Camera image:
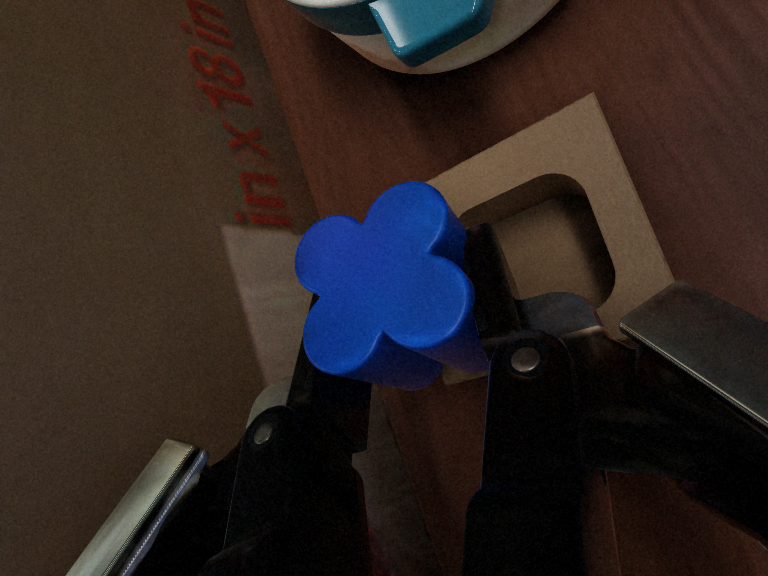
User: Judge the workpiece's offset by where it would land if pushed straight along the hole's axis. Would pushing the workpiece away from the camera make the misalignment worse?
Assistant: Yes

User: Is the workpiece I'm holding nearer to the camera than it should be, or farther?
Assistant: It's farther than it should be.

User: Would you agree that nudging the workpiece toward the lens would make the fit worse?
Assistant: No

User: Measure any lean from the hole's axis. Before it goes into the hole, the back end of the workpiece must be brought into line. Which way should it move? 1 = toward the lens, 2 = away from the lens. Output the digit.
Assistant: 2

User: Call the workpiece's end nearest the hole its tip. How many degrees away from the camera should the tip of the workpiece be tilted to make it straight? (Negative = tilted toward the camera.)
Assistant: -5°

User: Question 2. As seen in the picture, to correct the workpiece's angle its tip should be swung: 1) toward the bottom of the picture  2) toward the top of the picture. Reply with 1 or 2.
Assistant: 2

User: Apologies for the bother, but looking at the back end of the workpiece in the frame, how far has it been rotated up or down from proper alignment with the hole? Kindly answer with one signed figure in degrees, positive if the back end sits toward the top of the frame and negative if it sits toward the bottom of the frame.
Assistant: +14°

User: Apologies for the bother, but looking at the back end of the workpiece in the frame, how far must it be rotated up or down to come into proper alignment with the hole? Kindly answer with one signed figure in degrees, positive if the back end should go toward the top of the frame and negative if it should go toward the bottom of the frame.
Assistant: -14°

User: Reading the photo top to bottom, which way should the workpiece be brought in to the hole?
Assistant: Toward the top
